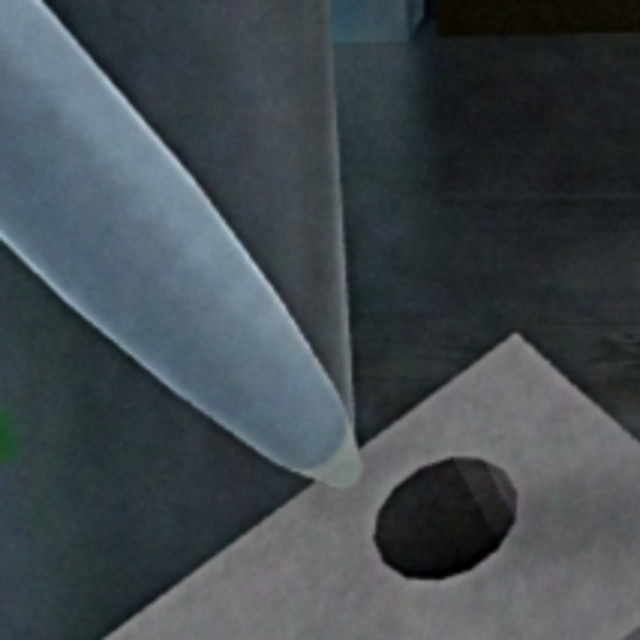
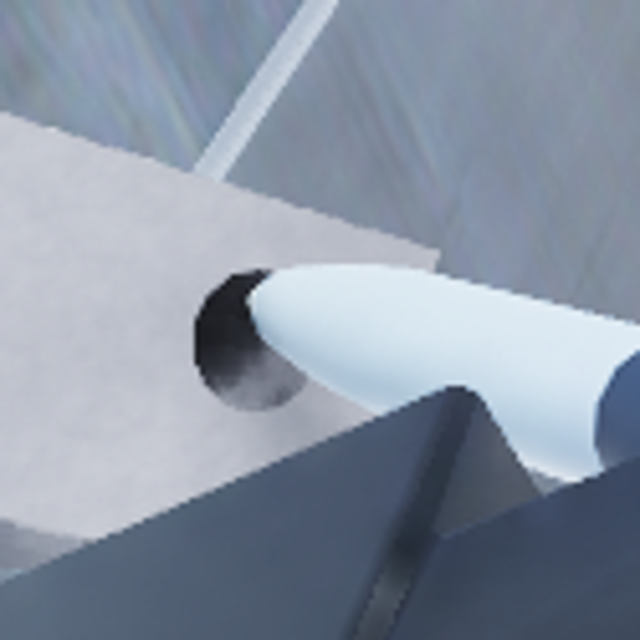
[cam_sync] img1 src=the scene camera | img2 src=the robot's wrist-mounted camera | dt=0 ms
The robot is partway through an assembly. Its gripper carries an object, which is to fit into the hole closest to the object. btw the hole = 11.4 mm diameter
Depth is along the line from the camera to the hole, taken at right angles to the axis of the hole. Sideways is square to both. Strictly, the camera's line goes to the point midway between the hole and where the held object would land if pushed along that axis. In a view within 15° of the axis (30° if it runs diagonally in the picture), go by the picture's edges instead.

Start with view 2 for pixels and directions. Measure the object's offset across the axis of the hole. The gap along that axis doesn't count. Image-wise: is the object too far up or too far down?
Too far up

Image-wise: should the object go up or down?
Down

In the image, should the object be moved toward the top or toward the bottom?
Bottom

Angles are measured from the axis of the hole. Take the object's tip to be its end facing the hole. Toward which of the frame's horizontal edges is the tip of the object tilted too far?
Toward the top edge

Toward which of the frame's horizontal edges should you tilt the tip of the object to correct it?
Toward the bottom edge

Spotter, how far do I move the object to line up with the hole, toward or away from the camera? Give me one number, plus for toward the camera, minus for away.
-3.7 mm

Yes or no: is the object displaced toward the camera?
Yes

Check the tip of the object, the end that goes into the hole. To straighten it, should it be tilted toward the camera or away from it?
Toward the camera
